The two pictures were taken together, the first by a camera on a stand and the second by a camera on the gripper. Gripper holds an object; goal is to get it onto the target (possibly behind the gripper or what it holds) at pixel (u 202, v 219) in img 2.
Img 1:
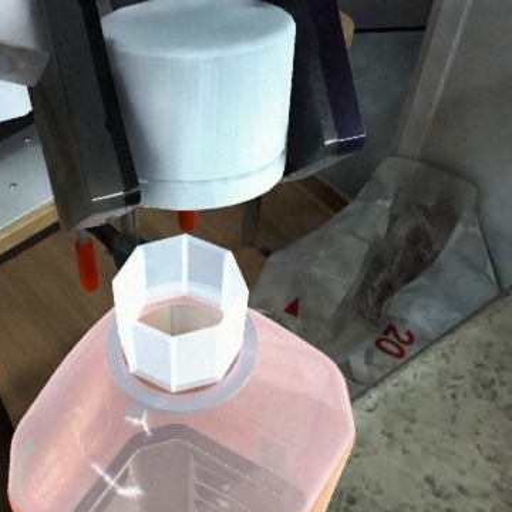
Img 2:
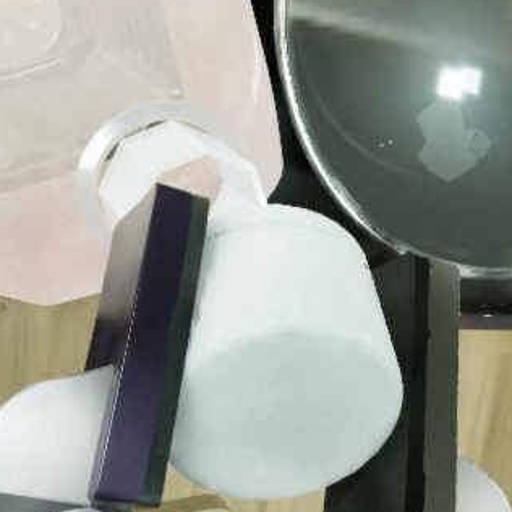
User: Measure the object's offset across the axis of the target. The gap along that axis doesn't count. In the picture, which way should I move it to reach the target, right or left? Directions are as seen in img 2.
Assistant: right
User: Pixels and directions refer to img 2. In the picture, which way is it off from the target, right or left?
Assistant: left
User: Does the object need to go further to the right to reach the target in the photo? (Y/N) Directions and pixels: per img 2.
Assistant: Y
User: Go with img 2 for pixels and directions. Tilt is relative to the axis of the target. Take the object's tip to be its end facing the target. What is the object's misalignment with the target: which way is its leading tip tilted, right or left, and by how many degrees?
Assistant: Right, 15 degrees
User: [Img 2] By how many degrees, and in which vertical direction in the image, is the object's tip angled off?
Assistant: 13° up
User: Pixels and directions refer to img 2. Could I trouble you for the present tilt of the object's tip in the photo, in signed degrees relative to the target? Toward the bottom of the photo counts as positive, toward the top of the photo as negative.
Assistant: -13°
